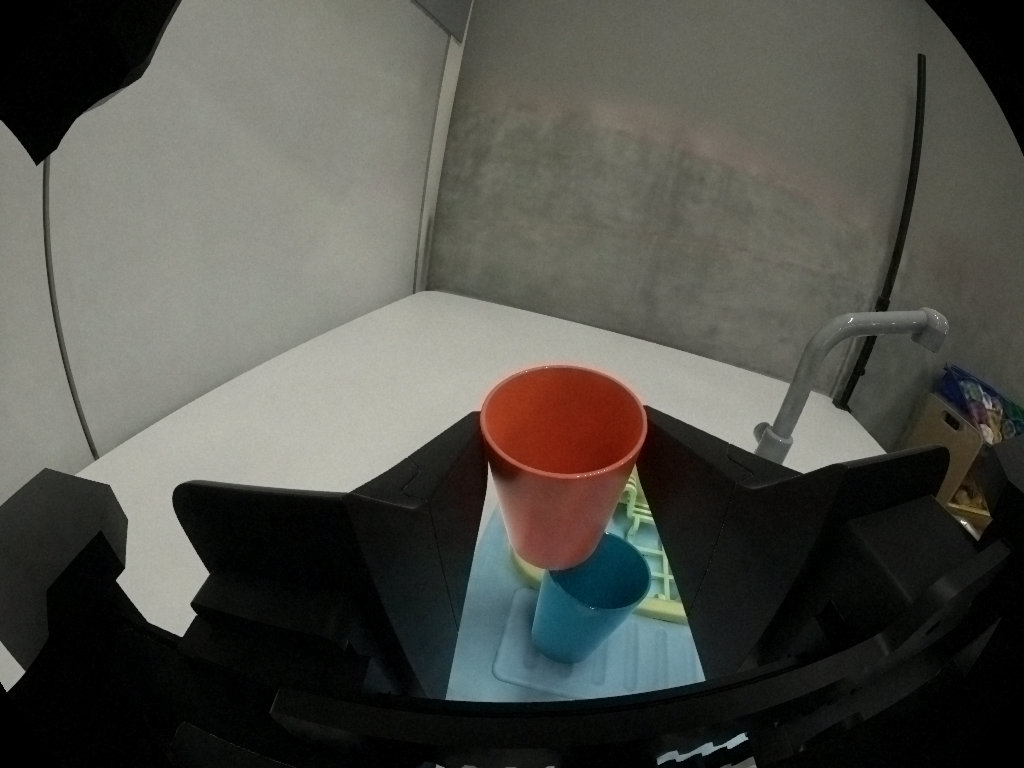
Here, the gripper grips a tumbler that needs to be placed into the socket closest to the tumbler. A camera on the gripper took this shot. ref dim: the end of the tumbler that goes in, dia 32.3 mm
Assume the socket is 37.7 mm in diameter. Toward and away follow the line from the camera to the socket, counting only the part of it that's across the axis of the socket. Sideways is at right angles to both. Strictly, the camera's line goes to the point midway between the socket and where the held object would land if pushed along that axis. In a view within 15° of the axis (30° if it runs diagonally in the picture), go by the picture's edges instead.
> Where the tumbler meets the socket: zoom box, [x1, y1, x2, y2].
[380, 348, 800, 768]
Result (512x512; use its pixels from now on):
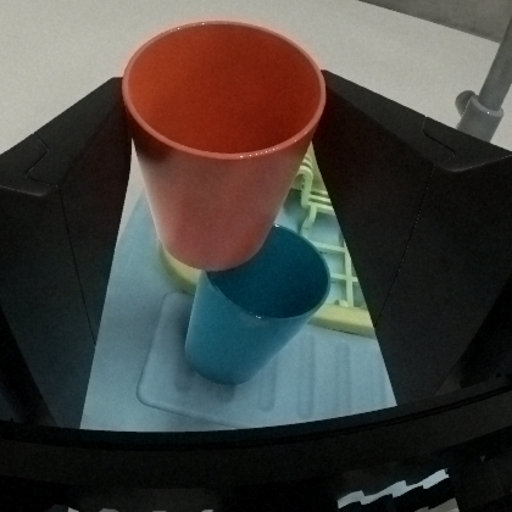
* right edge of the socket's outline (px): (327, 287)
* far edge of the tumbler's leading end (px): (229, 181)
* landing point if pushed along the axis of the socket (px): (199, 260)
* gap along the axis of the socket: 16.7 mm
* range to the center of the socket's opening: 15.7 cm
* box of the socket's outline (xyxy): [208, 222, 327, 317]

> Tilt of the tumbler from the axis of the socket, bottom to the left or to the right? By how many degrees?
right, 5.2°
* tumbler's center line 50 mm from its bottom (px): (224, 89)
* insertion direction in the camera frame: [-0.17, 0.89, 0.42]
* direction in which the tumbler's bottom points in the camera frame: [0.03, 0.80, 0.60]
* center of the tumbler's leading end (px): (212, 223)

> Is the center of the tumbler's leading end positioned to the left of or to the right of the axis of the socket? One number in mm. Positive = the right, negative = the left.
-20.3

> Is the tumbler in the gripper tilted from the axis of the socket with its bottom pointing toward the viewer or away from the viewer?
away
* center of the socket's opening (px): (269, 266)
